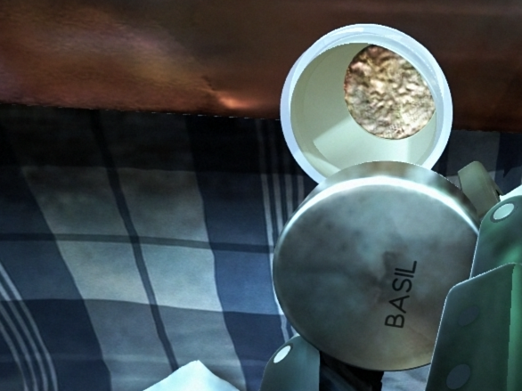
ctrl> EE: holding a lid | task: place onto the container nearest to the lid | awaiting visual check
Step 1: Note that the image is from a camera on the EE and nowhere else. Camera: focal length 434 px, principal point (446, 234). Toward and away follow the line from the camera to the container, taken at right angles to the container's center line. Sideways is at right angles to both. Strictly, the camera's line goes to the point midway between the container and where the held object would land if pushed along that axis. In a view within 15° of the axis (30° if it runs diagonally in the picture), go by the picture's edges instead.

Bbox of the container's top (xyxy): [281, 31, 446, 199]

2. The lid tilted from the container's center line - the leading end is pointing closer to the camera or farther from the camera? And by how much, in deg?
0 deg
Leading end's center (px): (390, 255)

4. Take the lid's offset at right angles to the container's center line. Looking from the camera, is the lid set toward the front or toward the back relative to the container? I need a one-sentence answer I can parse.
It is set toward the back.

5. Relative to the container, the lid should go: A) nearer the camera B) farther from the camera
A
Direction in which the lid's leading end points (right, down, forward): [-0.03, -0.40, 0.92]
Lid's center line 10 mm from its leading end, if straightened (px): (386, 277)

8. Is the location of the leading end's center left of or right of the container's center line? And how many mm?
Right, 16.2 mm

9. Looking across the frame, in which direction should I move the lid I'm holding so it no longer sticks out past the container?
To the left.
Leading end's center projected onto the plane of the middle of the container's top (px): (395, 228)

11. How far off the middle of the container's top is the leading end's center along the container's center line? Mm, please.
Unclear when looking along the axis: about 7 to 19 mm. A look from the side would help.
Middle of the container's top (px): (364, 122)
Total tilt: 0 deg
